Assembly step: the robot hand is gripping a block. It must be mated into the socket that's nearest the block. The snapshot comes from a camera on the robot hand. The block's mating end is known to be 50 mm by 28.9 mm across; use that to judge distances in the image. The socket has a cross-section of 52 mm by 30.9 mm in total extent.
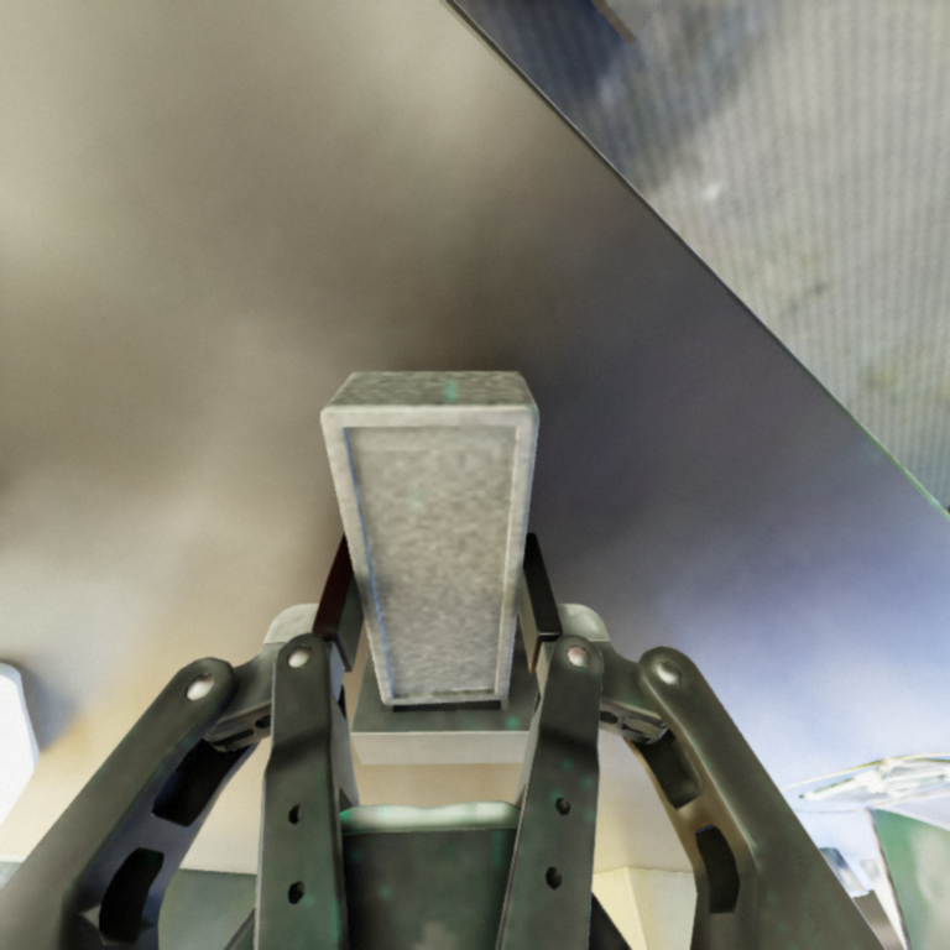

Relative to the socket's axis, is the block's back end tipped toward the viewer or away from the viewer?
Away

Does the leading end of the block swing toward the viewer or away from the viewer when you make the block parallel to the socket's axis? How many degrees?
Away, 5°

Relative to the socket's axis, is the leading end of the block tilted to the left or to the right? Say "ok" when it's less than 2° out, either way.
ok

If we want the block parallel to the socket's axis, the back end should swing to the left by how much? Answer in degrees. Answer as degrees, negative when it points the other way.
-1

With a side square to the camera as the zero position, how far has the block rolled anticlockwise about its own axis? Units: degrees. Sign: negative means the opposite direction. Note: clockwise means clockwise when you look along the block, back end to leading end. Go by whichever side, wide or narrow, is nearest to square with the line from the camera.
-3

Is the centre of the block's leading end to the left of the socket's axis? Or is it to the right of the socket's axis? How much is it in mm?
0.0 mm

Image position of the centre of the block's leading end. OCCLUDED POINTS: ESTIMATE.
(446, 670)

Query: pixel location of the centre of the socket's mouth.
(447, 672)

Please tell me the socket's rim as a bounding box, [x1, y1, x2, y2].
[380, 639, 509, 712]

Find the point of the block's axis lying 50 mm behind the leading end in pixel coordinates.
(443, 590)

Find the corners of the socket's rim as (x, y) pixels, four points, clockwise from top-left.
(392, 639), (503, 639), (509, 711), (380, 712)

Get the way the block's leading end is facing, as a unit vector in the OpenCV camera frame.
[-0.02, 0.85, 0.53]

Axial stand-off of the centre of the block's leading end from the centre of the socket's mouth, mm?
2.7 mm

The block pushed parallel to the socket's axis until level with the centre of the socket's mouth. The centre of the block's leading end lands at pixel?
(447, 673)

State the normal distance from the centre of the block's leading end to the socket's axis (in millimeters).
0.2 mm
